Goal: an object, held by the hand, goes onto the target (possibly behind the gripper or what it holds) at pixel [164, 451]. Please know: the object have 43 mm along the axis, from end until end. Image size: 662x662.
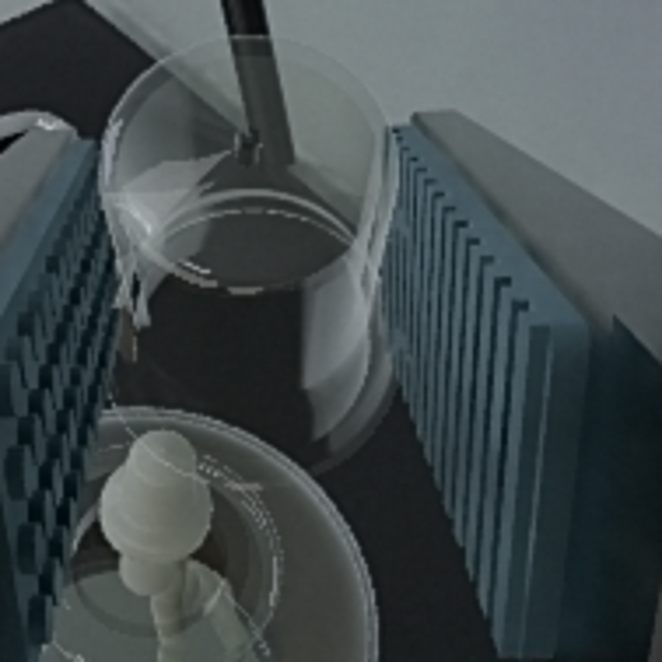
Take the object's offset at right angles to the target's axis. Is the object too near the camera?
Yes
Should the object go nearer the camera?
No
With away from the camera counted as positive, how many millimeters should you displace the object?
7 mm
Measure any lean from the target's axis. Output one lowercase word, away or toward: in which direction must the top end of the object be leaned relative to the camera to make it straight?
away
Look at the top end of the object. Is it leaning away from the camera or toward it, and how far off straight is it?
Toward the camera, 16 degrees
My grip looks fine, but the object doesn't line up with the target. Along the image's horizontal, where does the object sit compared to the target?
To the right of it.
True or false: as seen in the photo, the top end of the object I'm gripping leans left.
True
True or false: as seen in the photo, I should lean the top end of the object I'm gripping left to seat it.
False
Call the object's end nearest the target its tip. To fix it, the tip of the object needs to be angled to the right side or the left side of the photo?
It needs to be angled to the left side.
